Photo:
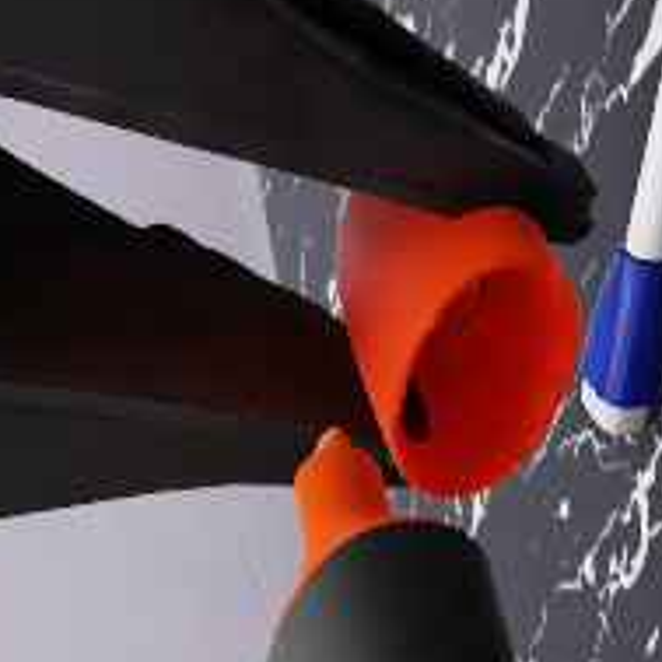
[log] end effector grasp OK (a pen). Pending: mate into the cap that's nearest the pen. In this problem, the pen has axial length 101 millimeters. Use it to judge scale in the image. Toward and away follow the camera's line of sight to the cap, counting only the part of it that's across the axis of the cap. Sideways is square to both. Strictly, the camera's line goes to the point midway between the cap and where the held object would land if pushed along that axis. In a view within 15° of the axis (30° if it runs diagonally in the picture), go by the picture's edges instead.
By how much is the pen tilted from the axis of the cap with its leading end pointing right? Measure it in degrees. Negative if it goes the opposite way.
5
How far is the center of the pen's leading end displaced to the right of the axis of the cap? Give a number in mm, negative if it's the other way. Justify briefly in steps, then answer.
Leading end at [327, 435], cap at [484, 385]
Gap along the axis ≈ 2.9 mm
Pushed straight in, it lands at [321, 418]
Its miss has a component of 162.6 px left
Scale that way ≈ 10.7 px/mm
Offset = 162.6 / 10.7 = 15.2 mm
Answer: -15.2
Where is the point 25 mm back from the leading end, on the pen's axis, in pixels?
[368, 626]
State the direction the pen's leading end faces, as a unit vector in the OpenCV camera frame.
[-0.12, -0.75, 0.65]
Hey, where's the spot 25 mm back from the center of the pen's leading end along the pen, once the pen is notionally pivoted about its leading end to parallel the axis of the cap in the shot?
[388, 608]
